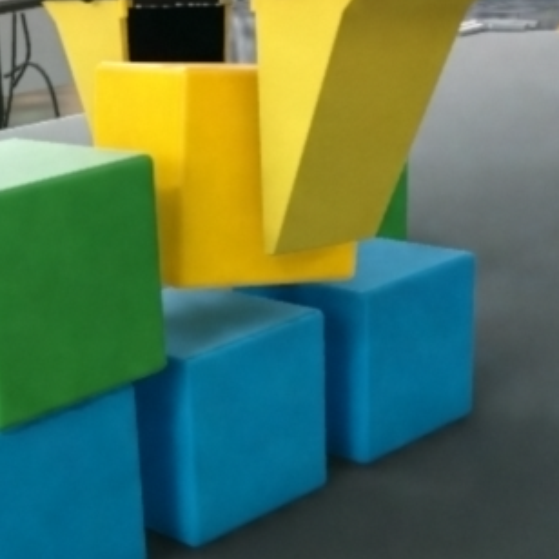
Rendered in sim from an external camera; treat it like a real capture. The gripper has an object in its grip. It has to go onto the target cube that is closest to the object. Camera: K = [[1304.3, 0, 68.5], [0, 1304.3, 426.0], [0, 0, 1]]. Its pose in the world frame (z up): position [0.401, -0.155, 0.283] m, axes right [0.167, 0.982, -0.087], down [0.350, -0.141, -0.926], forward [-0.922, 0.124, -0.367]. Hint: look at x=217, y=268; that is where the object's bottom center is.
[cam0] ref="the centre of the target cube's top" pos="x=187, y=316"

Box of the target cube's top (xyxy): [50, 279, 327, 362]
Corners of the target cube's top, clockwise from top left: x=50, y=324, x=188, y=279, x=327, y=309, x=185, y=362
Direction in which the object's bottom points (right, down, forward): [-0.02, 0.96, 0.29]
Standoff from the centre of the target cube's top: 7.3 mm
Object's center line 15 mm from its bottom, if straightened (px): x=213, y=170
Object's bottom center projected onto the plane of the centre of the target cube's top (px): x=219, y=313
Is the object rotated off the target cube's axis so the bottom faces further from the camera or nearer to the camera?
Nearer
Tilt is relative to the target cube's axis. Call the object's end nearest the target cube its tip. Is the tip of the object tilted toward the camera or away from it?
toward
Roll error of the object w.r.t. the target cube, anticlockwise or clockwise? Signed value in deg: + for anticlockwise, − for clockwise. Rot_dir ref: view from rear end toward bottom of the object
-17
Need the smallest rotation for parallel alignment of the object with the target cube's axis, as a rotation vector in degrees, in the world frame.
[7, 4, 0]
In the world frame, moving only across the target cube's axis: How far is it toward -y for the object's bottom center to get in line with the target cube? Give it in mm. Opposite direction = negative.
4.9
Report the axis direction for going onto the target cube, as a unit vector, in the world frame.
[0.00, 0.00, -1.00]
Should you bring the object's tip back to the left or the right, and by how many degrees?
The right, 6°
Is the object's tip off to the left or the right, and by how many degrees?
The left, 6°
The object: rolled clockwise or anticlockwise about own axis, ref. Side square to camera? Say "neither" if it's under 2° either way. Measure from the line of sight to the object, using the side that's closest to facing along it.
Anticlockwise
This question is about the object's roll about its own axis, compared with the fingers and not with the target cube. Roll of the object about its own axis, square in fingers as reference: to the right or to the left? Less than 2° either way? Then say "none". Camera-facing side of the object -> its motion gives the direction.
Left
